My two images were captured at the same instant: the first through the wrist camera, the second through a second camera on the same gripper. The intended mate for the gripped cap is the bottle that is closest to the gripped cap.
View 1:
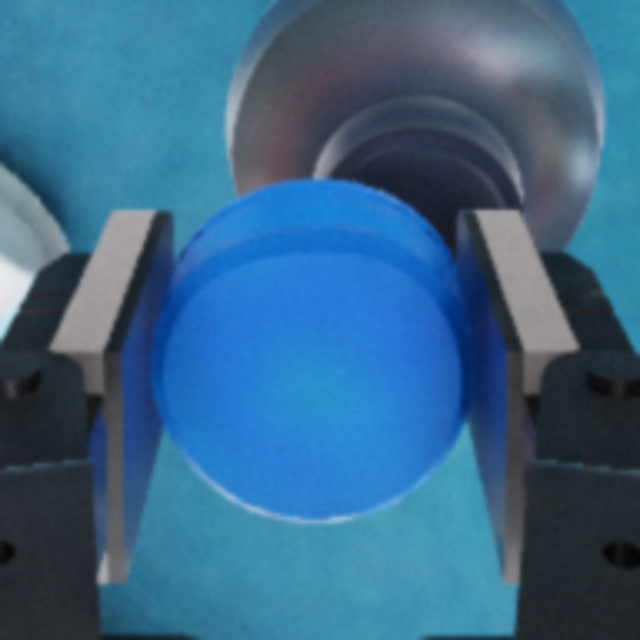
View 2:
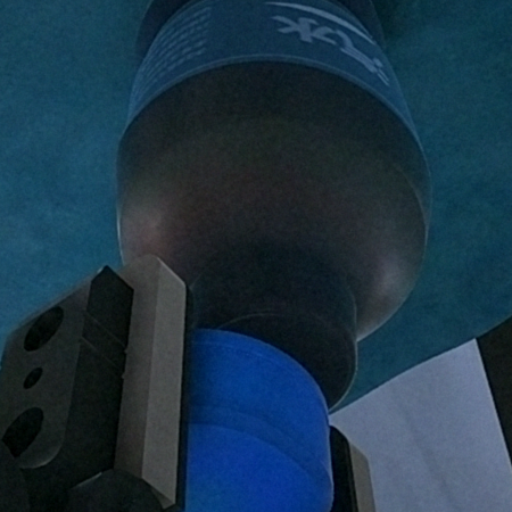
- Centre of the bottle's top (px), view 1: (419, 237)
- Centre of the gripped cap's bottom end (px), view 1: (314, 314)
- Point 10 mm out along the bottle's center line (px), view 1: (422, 269)
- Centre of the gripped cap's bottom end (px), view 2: (205, 416)
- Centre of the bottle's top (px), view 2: (269, 373)
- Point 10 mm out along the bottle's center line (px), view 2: (270, 419)
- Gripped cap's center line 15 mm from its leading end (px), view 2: (205, 505)
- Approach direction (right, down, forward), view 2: [0.06, -0.62, 0.78]
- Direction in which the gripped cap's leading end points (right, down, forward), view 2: [0.03, -0.66, 0.75]
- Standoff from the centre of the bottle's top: 18.2 mm
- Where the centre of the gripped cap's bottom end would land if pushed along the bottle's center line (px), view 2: (209, 330)
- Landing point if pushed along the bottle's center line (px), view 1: (321, 250)
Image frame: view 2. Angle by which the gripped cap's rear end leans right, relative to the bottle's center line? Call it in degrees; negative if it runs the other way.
+2
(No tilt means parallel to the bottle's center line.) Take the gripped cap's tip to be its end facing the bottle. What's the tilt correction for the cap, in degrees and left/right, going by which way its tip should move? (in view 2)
2° right
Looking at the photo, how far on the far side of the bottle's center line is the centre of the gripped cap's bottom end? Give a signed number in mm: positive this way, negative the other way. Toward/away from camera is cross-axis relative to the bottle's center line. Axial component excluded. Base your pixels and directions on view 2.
-8.8
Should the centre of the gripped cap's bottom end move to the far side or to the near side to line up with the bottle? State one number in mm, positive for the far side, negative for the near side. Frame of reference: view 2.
+8.8
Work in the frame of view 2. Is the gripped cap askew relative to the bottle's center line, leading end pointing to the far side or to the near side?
Near side
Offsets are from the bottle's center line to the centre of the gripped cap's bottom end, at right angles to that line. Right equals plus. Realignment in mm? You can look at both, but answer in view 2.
9.3 mm
